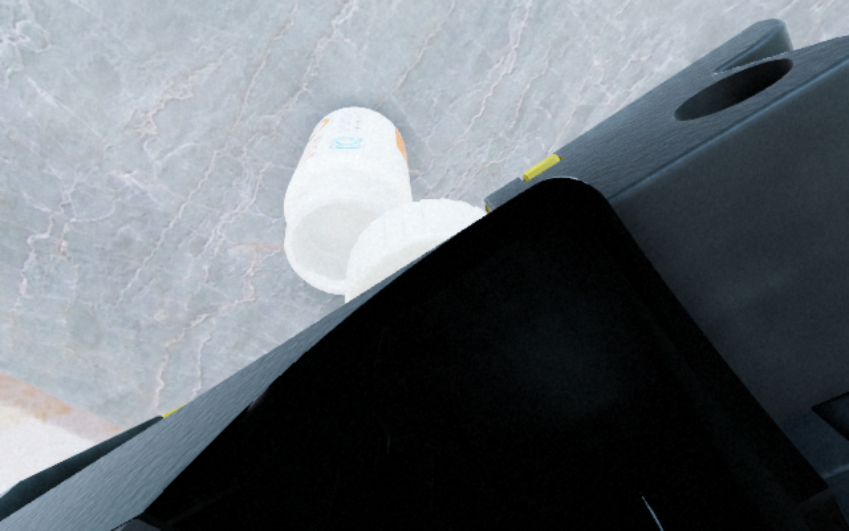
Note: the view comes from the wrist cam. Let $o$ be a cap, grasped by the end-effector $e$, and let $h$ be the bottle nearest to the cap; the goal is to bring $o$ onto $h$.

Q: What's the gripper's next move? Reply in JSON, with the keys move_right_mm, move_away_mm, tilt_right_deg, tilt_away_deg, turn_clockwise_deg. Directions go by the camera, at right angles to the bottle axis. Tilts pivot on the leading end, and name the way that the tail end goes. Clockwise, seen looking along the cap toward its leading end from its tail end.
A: {"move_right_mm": -23.5, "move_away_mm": 8.0, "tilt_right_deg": -1, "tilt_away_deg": 0, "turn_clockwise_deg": 0}
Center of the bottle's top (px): [345, 250]
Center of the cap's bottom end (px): [432, 273]
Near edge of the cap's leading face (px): [436, 197]
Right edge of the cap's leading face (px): [513, 271]
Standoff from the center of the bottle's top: 23.5 mm
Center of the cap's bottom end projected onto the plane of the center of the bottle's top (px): [423, 226]
